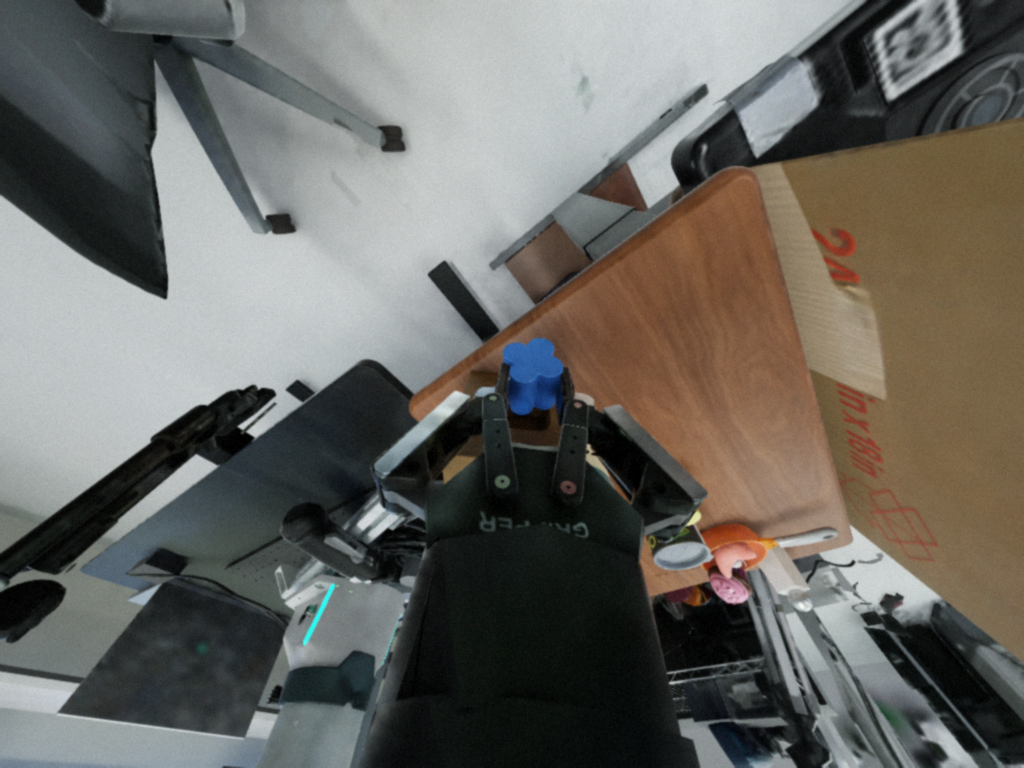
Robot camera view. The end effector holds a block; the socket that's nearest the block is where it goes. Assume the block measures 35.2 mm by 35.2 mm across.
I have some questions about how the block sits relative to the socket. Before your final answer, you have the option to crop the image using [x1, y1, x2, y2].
[450, 310, 580, 440]
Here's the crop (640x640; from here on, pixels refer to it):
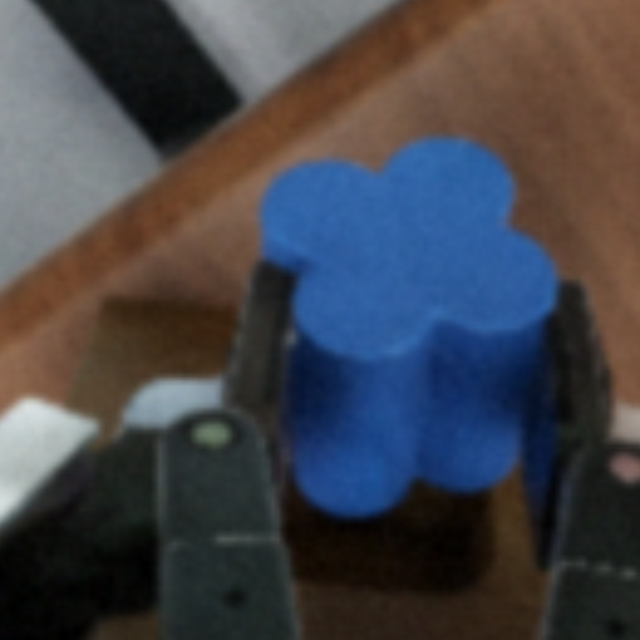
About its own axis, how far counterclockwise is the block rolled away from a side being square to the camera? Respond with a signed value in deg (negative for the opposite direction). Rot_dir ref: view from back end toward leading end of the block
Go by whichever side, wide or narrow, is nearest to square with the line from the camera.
22
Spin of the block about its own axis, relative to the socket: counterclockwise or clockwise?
Counterclockwise
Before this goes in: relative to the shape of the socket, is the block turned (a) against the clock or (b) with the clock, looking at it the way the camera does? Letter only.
a
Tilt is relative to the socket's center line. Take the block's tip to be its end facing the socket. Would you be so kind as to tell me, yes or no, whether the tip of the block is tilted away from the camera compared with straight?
Yes
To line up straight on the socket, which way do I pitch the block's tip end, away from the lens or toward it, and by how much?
Toward the lens, 19°
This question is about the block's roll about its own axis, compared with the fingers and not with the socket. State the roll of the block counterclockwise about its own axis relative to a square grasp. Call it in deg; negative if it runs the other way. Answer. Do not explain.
20
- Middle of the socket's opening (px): (369, 502)
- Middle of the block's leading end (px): (390, 409)
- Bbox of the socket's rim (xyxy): [231, 417, 497, 600]
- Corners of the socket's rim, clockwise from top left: (258, 417), (491, 437), (497, 600), (231, 576)
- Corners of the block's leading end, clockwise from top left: (252, 344), (461, 300), (537, 478), (310, 531)
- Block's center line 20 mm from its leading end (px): (397, 330)
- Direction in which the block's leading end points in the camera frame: [-0.01, 0.59, 0.81]
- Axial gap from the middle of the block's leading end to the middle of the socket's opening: 19 mm
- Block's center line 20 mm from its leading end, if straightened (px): (401, 299)
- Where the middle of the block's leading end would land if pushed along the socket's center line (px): (380, 503)
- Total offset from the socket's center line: 2 mm
